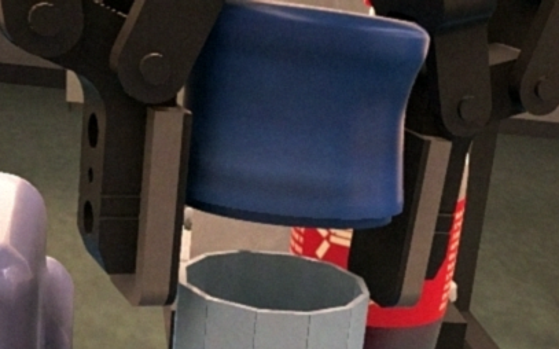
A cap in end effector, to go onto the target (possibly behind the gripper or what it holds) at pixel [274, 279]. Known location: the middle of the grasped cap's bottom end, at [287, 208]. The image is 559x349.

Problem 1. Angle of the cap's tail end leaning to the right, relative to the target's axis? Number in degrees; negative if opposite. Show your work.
Lower end at [287, 208]
30 mm back along its center line: [300, 53]
If it were straight, that would be at [302, 55]
The difference has a component of 2.4 px to the left
At about 5.36 px/mm, that's 2.4 / 5.36 = 0.4 mm
Its tail end leans asin(0.4 / 30) = 1° that way, so its lower end points to the right
So: -1
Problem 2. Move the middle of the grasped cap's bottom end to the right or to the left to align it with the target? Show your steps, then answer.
Lower end at [287, 208], target at [274, 279]
Gap along the axis ≈ 16.0 mm
Pushed straight on, it lands at [279, 284]
Its miss has a component of 5.2 px to the right
Scale that way ≈ 5.0 px/mm
Offset = 5.2 / 5.0 = 1.0 mm
So: Left
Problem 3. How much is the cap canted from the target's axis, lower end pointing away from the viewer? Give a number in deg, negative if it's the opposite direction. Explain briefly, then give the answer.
If it were straight, the cap would be seen about 75° from end-on
It's seen about 81° from end-on
Its tail end leans 81 - 75 = 6° away from the viewer, so its lower end points toward the viewer
So: -6
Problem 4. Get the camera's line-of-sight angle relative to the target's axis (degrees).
71
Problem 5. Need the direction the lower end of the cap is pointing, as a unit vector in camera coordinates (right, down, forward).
[-0.13, 0.96, 0.24]
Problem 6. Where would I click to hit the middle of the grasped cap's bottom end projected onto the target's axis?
[282, 204]
